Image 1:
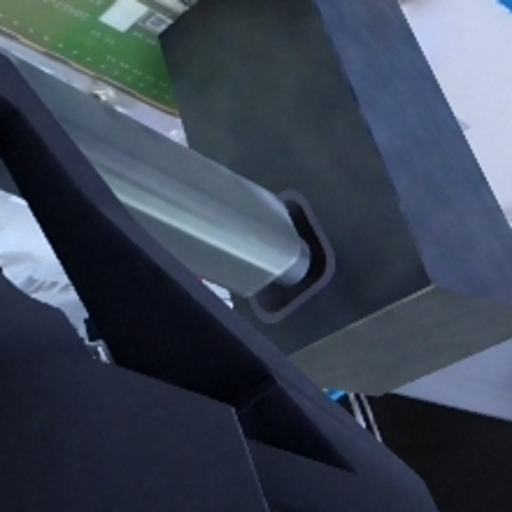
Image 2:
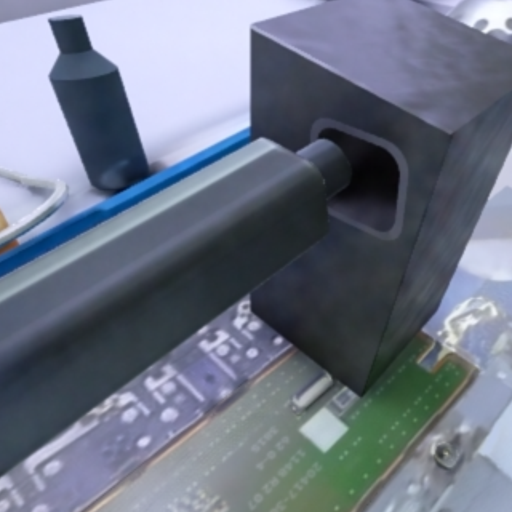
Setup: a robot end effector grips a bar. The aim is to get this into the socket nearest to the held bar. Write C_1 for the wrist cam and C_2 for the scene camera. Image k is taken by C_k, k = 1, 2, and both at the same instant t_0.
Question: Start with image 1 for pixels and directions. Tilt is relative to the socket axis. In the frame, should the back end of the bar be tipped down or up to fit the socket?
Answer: down

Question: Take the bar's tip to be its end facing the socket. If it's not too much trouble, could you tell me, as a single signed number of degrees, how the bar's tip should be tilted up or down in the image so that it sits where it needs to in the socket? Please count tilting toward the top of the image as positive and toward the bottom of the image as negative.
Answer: +8°

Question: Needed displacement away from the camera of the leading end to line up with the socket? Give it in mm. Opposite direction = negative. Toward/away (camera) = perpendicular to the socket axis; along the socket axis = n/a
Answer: 5.0

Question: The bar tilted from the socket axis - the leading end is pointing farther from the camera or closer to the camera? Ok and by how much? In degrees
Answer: 0 degrees
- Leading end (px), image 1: (290, 260)
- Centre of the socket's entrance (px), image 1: (279, 255)
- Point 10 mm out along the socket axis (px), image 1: (246, 246)
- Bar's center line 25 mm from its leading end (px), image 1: (204, 218)
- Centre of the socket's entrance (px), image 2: (355, 181)
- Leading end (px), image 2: (332, 163)
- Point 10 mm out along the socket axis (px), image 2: (321, 205)
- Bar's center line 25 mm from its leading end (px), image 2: (220, 234)
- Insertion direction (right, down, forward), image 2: [0.59, -0.51, 0.63]
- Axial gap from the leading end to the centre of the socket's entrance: 2.8 mm
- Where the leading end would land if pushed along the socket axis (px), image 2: (342, 157)
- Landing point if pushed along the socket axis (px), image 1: (299, 263)
